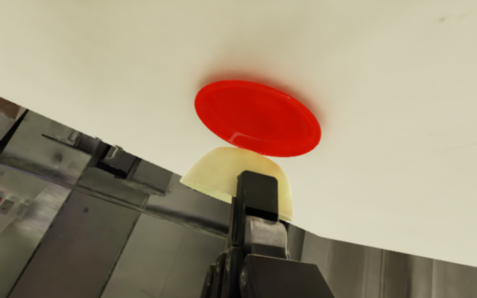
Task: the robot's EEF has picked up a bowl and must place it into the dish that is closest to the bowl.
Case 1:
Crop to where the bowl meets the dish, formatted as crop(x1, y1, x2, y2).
crop(150, 20, 380, 250)
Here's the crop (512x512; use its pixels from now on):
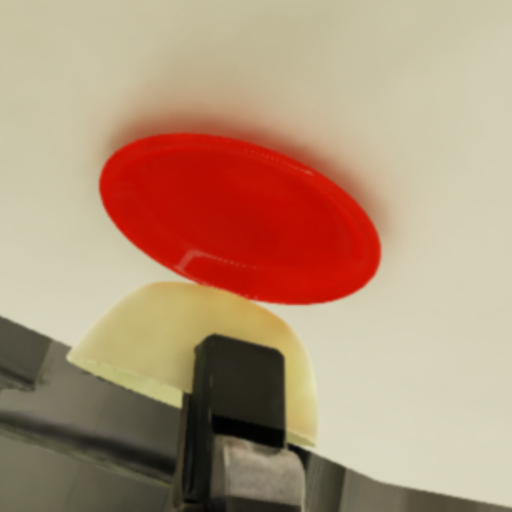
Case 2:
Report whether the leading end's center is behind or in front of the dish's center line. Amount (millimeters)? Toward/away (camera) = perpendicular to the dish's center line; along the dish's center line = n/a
3.6 mm behind
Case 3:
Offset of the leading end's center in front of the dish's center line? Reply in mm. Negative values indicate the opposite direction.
-3.6
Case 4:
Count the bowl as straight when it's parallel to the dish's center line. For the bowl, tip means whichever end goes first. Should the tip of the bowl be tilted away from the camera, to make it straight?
Yes
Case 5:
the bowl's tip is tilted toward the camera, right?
yes
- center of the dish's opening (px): x=230, y=236
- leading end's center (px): x=224, y=303
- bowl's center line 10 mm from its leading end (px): x=214, y=331
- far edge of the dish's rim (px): x=216, y=283
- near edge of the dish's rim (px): x=253, y=159
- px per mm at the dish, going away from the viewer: 1.4
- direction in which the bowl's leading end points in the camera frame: [0.32, -0.90, 0.28]
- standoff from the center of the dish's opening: 22.8 mm
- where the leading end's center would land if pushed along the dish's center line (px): x=242, y=245
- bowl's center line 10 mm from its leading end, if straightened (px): x=215, y=330
